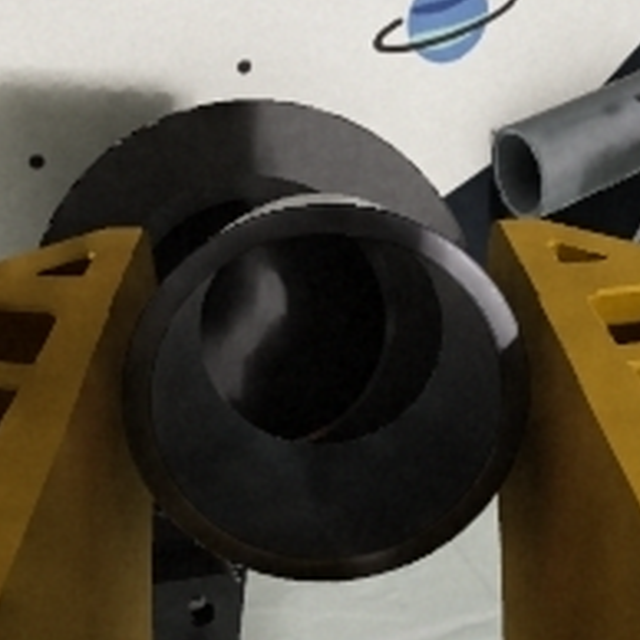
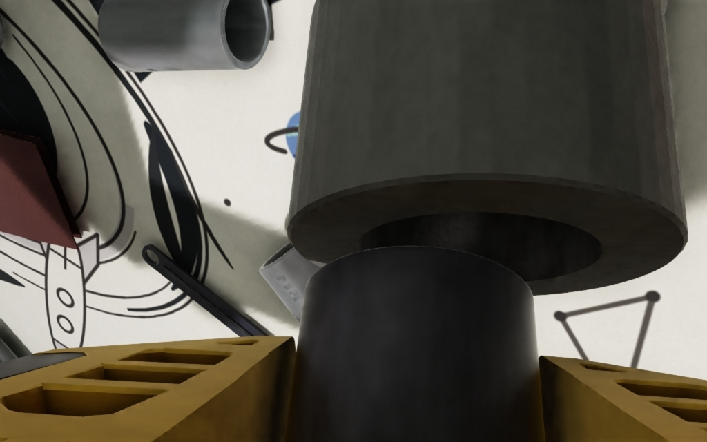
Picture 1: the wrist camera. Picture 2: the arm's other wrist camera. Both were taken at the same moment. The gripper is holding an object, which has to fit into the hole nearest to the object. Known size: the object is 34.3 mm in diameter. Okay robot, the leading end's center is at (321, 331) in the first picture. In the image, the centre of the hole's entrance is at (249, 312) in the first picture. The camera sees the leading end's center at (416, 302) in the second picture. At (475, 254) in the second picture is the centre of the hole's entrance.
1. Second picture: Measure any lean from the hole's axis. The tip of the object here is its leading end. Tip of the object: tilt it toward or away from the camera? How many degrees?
Toward, 13°
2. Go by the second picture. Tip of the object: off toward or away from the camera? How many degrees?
Away, 13°
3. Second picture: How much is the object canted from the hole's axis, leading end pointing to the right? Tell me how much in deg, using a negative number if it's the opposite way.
-1
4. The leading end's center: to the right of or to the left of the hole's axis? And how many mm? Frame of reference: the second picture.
left, 8.9 mm
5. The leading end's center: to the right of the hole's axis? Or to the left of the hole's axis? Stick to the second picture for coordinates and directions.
left
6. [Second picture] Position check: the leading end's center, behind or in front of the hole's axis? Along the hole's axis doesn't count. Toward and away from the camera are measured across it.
in front
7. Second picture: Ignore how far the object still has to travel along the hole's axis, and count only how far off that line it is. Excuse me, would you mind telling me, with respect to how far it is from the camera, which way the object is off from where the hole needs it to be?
Too near the camera
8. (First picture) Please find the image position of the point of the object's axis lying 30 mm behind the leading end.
(326, 389)
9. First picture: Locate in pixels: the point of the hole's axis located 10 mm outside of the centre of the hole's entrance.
(244, 306)
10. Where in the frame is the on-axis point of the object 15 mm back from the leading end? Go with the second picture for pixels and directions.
(413, 400)
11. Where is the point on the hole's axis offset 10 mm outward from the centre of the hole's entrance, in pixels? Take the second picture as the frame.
(474, 315)
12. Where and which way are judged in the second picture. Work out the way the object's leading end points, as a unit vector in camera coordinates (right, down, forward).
[0.08, -0.84, 0.54]
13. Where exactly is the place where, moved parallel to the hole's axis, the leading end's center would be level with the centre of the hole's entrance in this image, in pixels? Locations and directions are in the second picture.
(419, 245)
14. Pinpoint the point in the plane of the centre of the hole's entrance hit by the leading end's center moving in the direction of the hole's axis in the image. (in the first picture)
(320, 335)
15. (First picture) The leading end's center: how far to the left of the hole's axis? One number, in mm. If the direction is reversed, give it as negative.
-9.2
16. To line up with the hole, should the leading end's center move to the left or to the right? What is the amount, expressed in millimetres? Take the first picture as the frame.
left, 9.2 mm
